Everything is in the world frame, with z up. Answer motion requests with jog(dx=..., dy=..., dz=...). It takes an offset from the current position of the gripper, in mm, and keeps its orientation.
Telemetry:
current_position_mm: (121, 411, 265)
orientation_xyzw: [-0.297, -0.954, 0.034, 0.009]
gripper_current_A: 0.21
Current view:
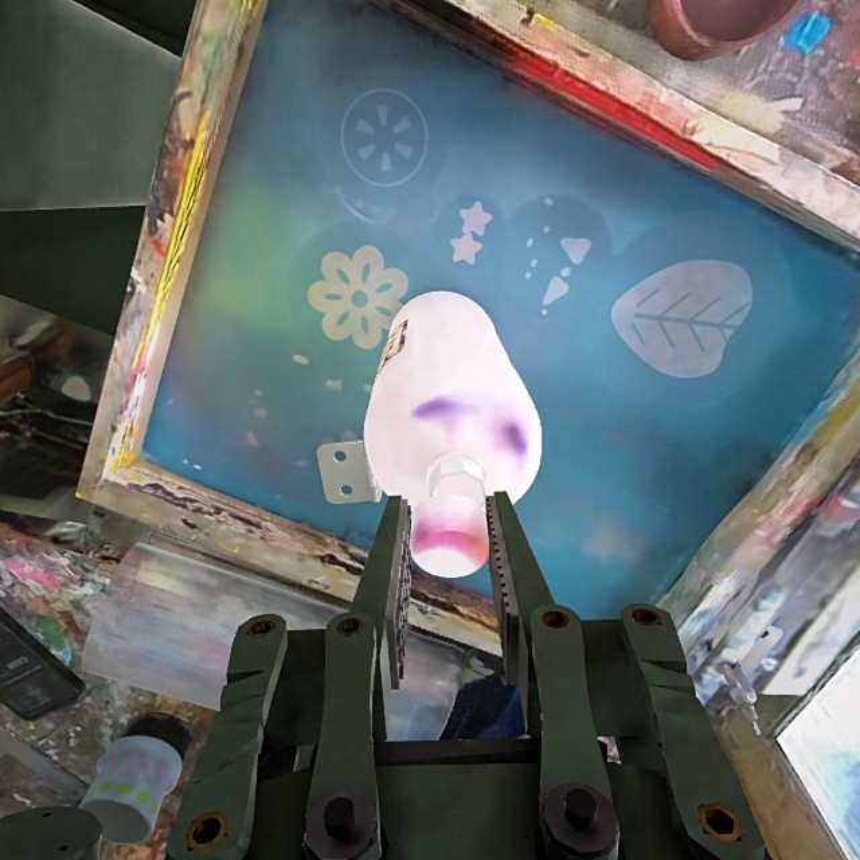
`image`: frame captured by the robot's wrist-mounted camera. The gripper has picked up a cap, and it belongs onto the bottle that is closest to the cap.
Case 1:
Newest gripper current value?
0.21 A
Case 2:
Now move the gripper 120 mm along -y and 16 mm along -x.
jog(dx=-16, dy=-120, dz=0)
